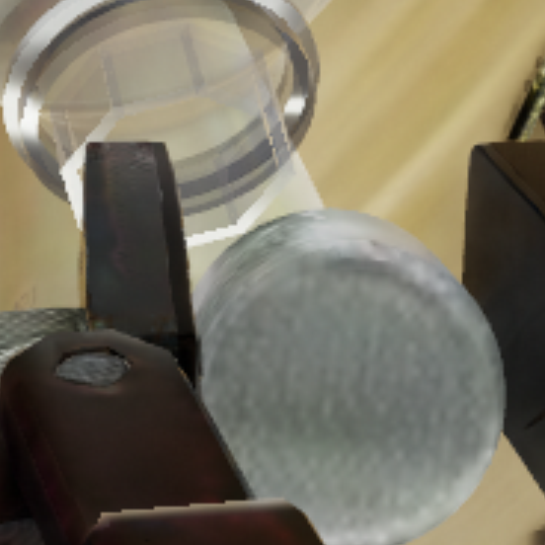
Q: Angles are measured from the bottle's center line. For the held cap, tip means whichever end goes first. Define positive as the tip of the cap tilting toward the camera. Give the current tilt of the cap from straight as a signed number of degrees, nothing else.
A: -29.3

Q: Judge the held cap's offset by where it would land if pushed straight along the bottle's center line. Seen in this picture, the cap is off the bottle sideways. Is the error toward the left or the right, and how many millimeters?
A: Toward the right, 7.8 mm

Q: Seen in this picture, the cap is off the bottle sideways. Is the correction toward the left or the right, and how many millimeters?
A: Toward the left, 7.8 mm

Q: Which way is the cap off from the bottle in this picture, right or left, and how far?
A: Right, 7.8 mm

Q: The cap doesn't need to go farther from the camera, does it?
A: No, it doesn't.

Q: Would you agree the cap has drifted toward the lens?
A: No
